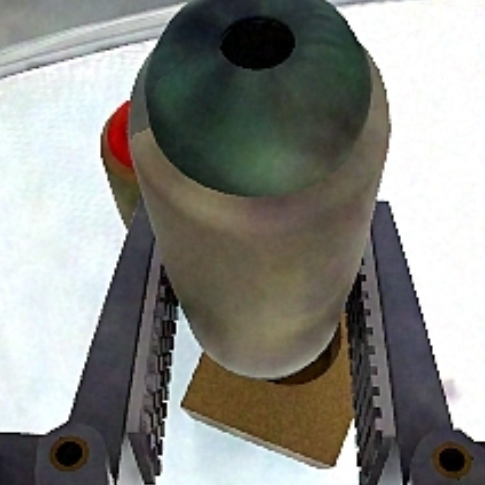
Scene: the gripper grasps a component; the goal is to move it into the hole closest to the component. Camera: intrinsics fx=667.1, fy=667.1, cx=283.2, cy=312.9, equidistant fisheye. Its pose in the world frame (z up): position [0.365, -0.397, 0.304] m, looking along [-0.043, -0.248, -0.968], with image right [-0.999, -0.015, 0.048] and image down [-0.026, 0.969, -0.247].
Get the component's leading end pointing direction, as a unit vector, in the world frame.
[-0.03, -0.01, -1.00]
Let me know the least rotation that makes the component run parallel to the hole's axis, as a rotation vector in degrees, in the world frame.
[0, -2, 0]
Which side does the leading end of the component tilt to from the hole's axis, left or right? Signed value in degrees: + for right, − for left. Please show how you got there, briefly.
Leading end at [263, 310]
50 mm back along its center line: [262, 246]
If it were straight, that would be at [268, 245]
The difference has a component of 6.9 px left
At about 5.2 px/mm, that's 6.9 / 5.2 = 1.3 mm
Its tail end leans asin(1.3 / 50) = 1° that way, so its leading end points right
Answer: 1
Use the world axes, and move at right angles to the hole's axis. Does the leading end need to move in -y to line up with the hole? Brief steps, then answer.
Move right ≈ 11.6 mm, along [-1.00, -0.02, 0.00]
Move down in the image ≈ -12.0 mm, along [-0.02, 1.00, 0.00]
y: 11.6 × -0.02 + -12.0 × 1.0 = -12.2 mm
Answer: yes
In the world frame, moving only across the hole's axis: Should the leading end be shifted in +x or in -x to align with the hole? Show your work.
Move right ≈ 11.6 mm, along [-1.00, -0.02, 0.00]
Move down in the image ≈ -12.0 mm, along [-0.02, 1.00, 0.00]
x: 11.6 × -1.0 + -12.0 × -0.02 = -11.4 mm
Answer: -x
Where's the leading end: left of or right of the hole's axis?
left
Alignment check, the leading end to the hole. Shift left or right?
right
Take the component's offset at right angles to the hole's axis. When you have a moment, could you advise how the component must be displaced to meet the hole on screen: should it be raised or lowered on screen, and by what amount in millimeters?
Raised, 12.0 mm
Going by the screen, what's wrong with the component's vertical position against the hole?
It's low
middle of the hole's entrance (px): [290, 333]
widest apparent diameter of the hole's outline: 105 px
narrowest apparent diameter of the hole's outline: 101 px
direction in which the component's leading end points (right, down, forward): [-0.02, 0.24, 0.97]
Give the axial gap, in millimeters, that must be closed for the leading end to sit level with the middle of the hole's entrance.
Can't tell exactly from nearly end-on: about 68 to 95 mm. A look from the side would help.
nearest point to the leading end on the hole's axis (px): [307, 267]
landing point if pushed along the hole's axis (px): [259, 363]
